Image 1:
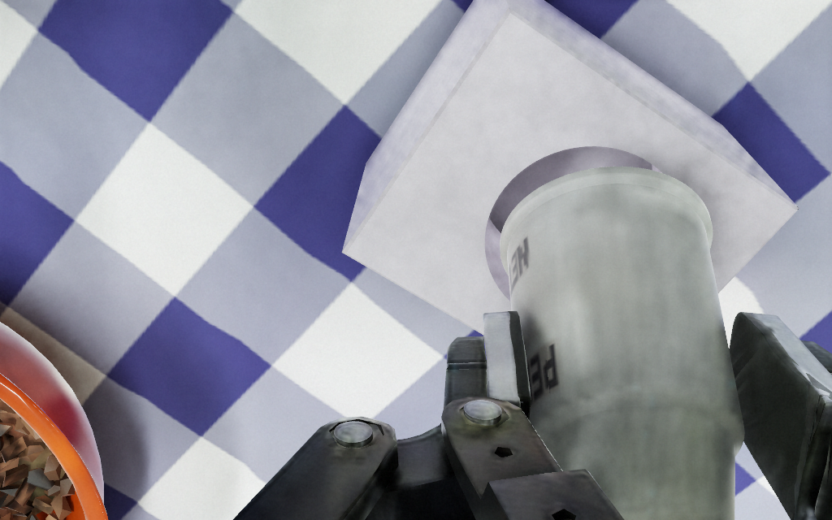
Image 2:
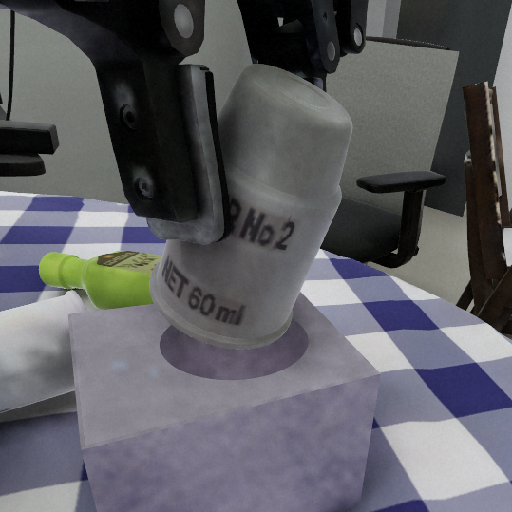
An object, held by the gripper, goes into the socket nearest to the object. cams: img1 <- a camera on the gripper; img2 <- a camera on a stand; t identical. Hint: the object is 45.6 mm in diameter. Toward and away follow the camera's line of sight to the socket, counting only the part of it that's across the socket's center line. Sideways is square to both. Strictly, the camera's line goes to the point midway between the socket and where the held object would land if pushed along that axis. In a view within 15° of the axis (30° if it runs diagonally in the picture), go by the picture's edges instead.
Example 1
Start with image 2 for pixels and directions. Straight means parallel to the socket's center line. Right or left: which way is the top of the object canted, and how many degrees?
Right, 17 degrees
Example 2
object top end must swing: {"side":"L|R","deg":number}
{"side":"L","deg":17}
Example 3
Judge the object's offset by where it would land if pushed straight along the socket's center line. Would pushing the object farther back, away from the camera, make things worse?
Yes
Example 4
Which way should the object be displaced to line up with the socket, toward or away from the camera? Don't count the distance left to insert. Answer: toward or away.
toward
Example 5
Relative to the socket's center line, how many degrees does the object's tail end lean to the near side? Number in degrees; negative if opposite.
16
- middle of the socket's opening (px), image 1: [584, 241]
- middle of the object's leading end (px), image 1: [603, 240]
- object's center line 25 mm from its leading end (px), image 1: [616, 333]
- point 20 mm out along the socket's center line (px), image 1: [597, 281]
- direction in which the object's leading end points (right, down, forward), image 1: [0.04, -0.76, 0.65]
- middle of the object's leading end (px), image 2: [225, 298]
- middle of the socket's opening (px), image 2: [237, 338]
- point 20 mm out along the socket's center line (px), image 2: [235, 284]
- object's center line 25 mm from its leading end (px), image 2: [247, 238]
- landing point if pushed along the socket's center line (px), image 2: [226, 330]
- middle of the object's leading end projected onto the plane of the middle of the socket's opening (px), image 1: [594, 217]
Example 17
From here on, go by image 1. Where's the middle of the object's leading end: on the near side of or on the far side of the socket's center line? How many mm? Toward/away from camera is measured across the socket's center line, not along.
near side, 5.2 mm
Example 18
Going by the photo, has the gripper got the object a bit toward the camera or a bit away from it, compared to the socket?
A bit toward the camera, 5.2 mm.
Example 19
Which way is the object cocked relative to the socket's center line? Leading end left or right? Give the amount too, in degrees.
right, 9°
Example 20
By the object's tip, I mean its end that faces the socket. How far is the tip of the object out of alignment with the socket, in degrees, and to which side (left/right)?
9 degrees, right
